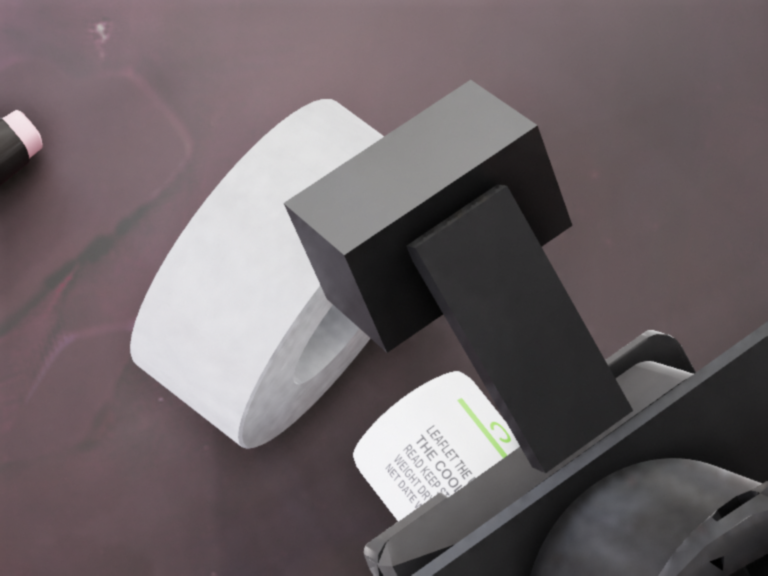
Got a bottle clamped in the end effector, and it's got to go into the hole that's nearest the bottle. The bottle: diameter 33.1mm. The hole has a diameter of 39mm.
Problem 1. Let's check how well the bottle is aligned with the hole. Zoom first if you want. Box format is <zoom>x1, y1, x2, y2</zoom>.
<zoom>140, 176, 540, 576</zoom>
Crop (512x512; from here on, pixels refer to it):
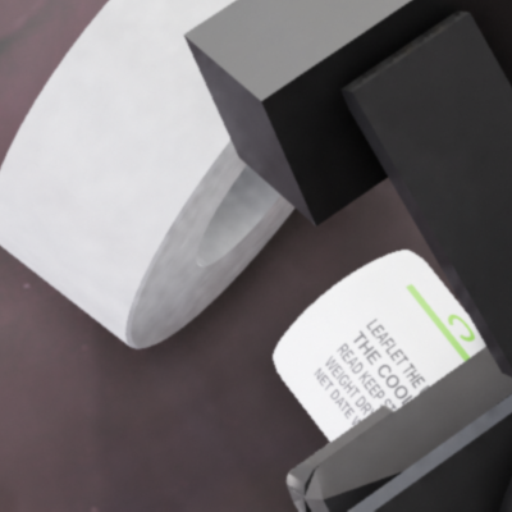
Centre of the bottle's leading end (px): [341, 304]
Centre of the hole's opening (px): [264, 179]
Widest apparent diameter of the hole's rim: 215 px
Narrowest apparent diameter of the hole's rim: 45 px
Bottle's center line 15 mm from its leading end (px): [391, 368]
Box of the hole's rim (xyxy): [196, 92, 331, 266]
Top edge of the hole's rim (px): [330, 93]
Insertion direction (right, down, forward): [-0.78, -0.59, 0.20]
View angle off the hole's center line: 78°
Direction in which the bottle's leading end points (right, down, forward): [-0.60, -0.75, 0.29]
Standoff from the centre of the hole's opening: 2.45 cm
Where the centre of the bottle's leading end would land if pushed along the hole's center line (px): [234, 222]
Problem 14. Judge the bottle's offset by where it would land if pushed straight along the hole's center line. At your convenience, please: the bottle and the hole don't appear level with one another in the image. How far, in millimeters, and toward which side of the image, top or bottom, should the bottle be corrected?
Toward the top, 9.5 mm
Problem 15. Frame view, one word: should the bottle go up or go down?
up
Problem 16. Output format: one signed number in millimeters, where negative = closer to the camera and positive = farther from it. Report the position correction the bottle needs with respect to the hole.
-1.9
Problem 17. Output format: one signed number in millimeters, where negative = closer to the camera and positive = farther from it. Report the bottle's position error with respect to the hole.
1.9
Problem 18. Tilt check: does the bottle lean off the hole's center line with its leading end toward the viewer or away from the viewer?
Away
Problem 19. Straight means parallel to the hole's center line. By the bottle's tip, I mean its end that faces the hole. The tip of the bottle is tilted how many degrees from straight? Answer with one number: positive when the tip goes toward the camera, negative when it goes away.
-5°
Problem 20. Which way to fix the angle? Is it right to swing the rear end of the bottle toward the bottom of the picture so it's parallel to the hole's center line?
No
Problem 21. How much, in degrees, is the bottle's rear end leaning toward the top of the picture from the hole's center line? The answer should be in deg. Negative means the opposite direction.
-14
